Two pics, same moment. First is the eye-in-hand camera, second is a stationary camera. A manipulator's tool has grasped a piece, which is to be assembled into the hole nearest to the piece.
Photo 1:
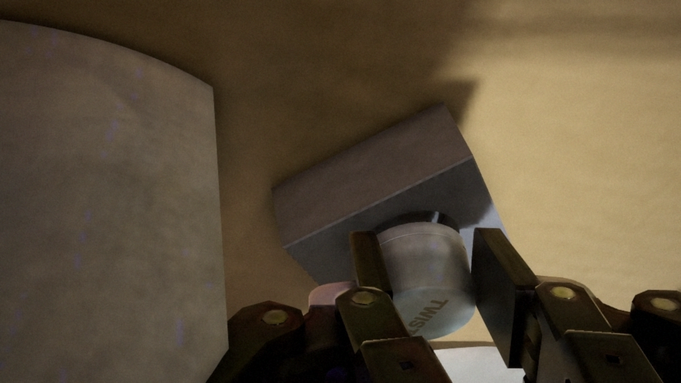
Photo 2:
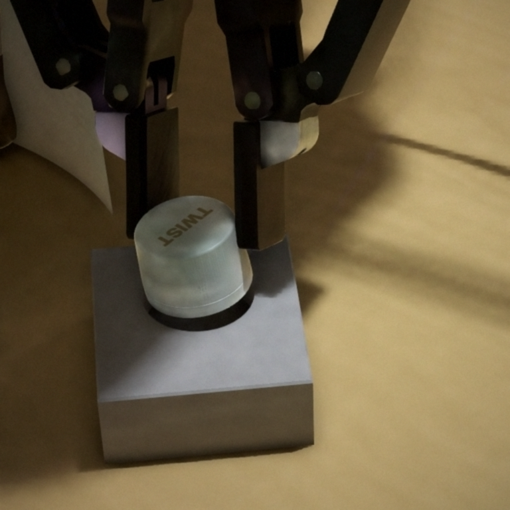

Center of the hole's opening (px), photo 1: (408, 247)
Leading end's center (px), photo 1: (412, 255)
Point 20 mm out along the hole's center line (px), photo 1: (427, 299)
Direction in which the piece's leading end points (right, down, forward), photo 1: [-0.08, -0.73, 0.68]
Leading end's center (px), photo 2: (198, 281)
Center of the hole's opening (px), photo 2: (198, 293)
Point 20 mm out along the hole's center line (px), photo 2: (194, 242)
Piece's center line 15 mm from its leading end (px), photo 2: (189, 243)
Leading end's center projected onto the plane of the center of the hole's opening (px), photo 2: (199, 291)
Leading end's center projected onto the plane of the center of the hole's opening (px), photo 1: (408, 245)
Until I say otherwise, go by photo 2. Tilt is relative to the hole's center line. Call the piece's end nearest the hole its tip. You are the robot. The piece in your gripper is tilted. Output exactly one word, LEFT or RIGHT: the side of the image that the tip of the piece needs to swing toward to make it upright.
LEFT
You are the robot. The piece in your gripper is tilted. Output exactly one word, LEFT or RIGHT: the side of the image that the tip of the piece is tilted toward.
RIGHT
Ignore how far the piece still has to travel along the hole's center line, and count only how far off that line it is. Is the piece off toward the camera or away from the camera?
away from the camera
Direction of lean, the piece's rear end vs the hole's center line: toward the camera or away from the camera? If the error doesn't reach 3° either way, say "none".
none
